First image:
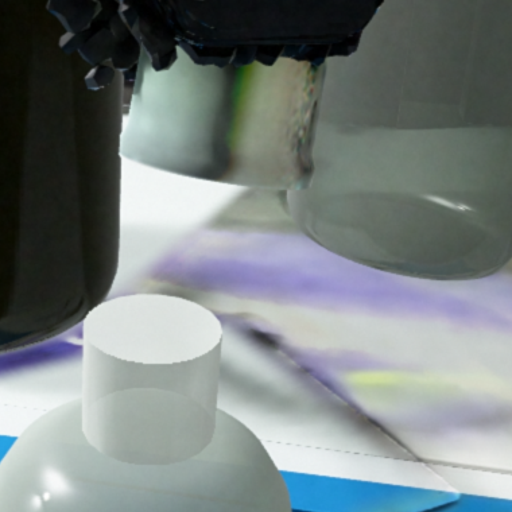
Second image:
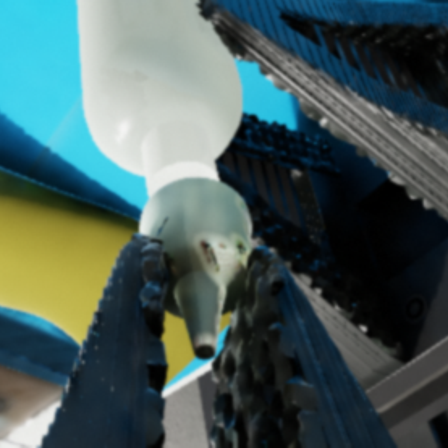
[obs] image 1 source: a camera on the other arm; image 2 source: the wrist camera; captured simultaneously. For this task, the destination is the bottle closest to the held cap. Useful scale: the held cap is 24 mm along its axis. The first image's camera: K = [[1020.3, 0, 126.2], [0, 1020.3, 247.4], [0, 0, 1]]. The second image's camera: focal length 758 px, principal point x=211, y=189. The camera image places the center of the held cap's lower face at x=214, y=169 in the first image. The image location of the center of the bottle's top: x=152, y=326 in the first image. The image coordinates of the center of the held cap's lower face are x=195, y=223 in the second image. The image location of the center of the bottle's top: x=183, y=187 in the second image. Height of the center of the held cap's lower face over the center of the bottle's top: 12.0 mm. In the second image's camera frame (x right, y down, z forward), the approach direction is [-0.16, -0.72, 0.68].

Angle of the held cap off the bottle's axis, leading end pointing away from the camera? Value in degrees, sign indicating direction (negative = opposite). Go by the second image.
14
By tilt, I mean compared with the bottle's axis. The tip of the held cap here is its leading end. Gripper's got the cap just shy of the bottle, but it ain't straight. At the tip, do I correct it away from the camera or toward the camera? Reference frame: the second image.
Toward
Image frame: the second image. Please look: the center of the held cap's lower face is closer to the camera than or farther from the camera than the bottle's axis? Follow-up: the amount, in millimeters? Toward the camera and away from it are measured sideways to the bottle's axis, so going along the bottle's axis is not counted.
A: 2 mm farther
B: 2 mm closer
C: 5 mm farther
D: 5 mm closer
D
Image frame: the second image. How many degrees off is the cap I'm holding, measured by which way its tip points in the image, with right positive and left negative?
4°
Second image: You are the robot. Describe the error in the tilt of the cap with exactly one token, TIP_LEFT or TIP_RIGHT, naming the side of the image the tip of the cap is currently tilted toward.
TIP_RIGHT
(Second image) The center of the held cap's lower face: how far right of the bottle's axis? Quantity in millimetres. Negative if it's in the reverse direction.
1
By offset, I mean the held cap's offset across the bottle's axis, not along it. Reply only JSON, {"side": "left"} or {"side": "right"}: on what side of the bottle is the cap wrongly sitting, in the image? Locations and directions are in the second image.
{"side": "right"}
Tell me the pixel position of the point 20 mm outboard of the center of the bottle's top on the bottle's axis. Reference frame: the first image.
x=162, y=75
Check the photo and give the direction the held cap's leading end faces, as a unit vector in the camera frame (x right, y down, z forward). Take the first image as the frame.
[-0.15, 0.97, 0.21]
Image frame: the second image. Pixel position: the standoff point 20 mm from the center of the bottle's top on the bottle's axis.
x=203, y=296
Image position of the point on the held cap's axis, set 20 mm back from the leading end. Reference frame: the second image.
x=202, y=327
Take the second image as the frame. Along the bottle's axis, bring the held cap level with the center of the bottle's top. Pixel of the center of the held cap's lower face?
x=183, y=161
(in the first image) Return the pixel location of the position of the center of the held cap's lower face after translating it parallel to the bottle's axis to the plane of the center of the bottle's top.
x=205, y=308
